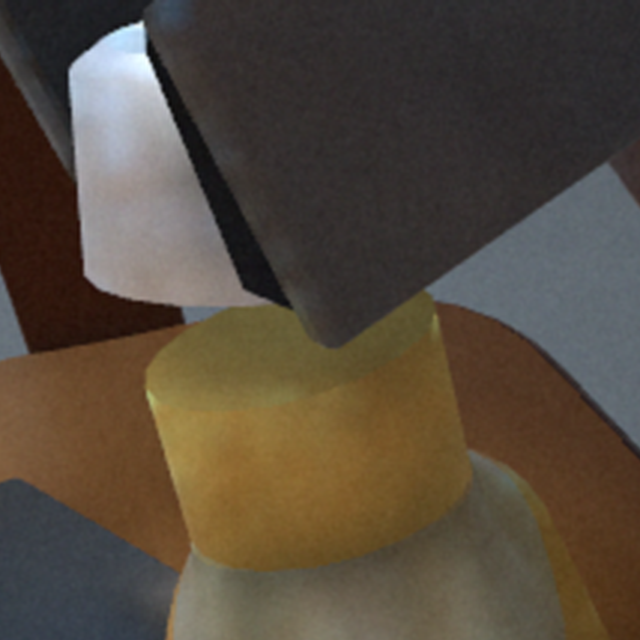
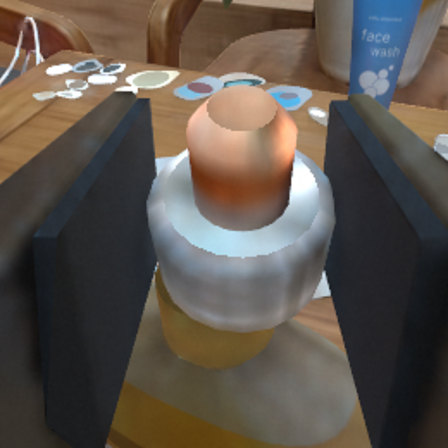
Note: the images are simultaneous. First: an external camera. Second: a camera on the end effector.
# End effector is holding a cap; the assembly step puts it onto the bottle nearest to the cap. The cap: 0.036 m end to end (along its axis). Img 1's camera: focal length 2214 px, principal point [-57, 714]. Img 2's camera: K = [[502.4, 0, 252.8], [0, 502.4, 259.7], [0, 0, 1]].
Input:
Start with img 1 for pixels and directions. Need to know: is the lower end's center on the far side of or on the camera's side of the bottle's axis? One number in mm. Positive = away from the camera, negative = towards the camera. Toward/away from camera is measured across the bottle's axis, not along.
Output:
5.6
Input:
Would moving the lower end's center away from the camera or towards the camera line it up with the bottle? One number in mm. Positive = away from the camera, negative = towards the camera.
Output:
-5.6
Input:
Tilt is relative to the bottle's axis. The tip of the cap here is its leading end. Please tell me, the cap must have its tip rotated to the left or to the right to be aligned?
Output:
To the right.
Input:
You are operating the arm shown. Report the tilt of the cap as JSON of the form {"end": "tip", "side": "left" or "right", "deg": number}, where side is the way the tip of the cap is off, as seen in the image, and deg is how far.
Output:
{"end": "tip", "side": "left", "deg": 11.8}
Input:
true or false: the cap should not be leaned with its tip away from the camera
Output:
false
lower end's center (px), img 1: [265, 255]
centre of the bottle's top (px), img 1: [287, 341]
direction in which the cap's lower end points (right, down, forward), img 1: [0.10, 0.90, 0.43]
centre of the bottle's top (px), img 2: [216, 273]
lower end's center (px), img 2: [242, 259]
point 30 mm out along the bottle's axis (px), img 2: [209, 142]
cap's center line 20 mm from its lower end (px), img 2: [241, 189]
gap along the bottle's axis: 5.9 mm
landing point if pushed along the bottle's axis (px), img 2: [242, 280]
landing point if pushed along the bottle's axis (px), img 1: [281, 318]
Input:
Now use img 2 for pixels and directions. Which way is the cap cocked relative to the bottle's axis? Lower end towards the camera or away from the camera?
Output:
away
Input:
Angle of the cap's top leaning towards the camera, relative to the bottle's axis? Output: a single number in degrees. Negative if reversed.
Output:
12.8
